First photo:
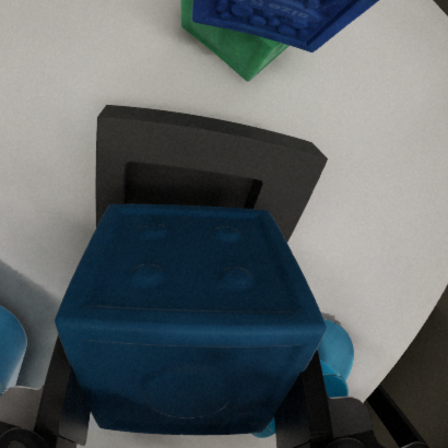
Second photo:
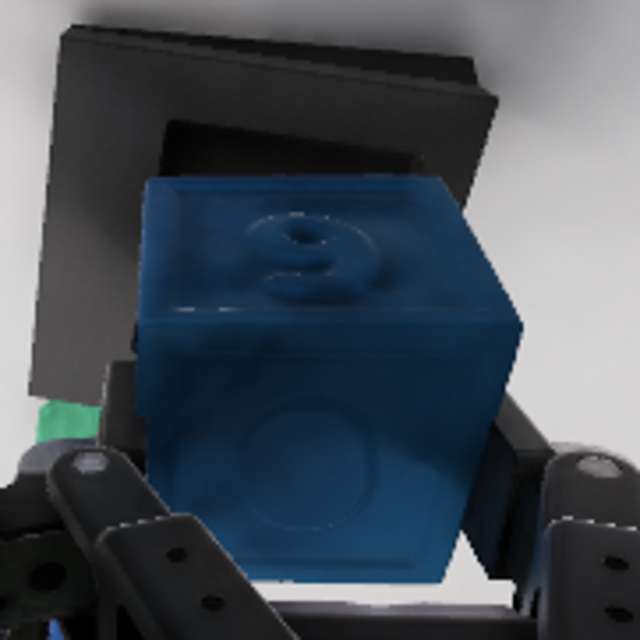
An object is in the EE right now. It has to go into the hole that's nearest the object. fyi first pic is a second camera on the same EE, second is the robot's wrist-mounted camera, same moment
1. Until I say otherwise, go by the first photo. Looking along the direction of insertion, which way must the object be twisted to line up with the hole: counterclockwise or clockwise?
clockwise

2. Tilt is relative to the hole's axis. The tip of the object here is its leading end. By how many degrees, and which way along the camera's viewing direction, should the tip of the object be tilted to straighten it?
10° toward the camera

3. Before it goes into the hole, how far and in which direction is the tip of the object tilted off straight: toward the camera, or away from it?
10° away from the camera

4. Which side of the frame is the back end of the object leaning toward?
Left

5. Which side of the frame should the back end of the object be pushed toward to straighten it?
Right

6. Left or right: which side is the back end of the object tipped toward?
Left
